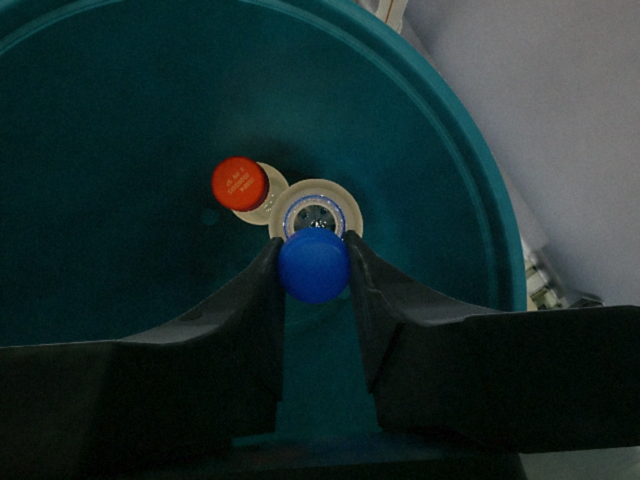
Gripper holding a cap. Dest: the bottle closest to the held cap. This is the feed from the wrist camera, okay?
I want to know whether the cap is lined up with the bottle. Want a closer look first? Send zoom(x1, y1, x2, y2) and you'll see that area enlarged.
zoom(240, 150, 430, 340)
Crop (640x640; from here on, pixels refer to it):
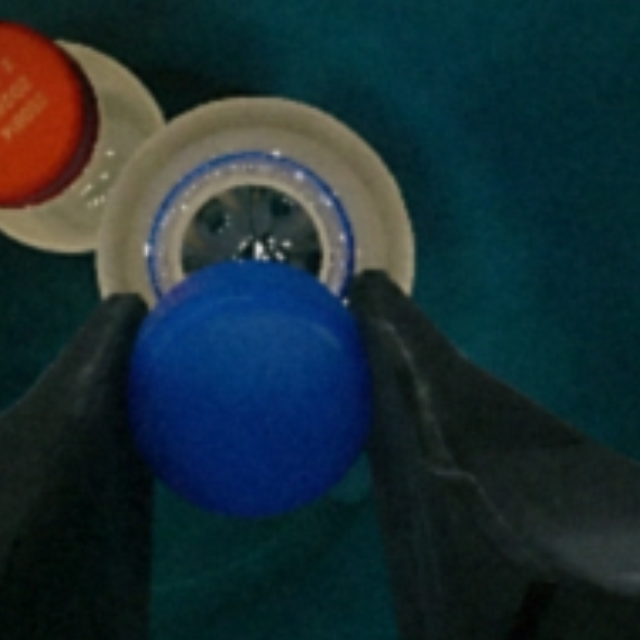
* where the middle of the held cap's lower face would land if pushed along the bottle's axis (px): [250, 368]
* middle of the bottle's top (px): [249, 254]
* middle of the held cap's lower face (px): [249, 373]
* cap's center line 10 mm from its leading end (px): [251, 400]
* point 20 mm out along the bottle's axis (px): [246, 253]

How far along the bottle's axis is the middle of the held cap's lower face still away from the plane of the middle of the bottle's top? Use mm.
Hard to tell from nearly end-on: probably 0 to 12 mm. A look from the side would help.
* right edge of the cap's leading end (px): [366, 371]
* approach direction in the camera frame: [0.00, -0.04, 1.00]

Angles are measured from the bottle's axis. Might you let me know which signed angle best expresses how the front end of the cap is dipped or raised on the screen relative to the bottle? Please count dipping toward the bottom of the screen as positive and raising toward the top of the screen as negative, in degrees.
-13°
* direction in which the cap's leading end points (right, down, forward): [-0.04, -0.27, 0.96]
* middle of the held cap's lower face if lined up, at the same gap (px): [249, 254]
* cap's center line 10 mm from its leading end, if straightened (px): [248, 381]

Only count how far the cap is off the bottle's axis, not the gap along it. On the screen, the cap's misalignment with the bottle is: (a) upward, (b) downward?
(b) downward

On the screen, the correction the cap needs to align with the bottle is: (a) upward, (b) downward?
(a) upward
